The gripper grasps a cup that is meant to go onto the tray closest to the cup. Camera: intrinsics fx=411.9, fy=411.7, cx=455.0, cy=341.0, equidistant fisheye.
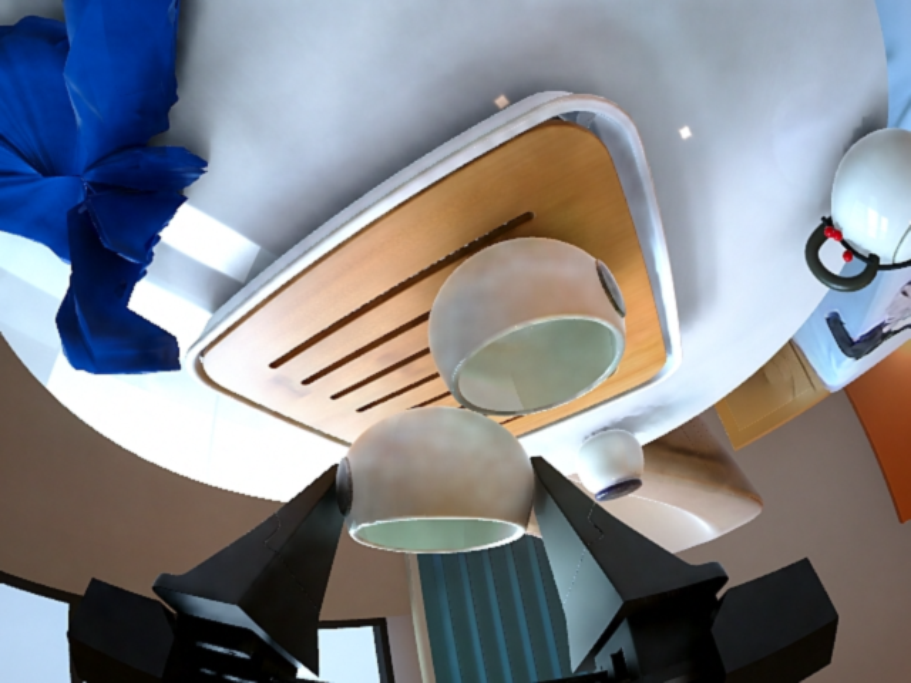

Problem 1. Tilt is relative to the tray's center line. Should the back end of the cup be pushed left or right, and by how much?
Right, 6°
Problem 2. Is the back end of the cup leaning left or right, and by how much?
Left, 6°
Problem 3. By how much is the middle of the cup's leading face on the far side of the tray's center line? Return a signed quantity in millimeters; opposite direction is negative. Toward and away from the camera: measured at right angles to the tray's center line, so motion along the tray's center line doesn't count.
-30.3
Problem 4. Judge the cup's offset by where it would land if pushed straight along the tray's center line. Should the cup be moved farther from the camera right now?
Yes
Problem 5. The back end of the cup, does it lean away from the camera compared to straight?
No
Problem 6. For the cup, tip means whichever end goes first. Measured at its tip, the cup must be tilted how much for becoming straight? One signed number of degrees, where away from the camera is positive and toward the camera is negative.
-3°
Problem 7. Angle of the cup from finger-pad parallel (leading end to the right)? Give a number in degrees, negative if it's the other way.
0
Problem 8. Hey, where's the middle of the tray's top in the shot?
(467, 373)
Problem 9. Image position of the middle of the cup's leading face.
(435, 430)
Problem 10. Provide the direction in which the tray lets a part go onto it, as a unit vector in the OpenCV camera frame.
[-0.15, -0.79, 0.59]
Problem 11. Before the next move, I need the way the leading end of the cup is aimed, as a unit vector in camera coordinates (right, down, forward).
[-0.04, -0.77, 0.63]
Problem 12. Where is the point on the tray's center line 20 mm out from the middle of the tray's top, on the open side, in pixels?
(475, 410)
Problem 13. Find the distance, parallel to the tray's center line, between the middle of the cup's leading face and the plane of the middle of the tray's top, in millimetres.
40.4 mm
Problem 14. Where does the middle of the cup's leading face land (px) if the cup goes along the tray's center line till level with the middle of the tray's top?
(423, 343)
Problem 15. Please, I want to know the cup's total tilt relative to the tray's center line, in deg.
7°
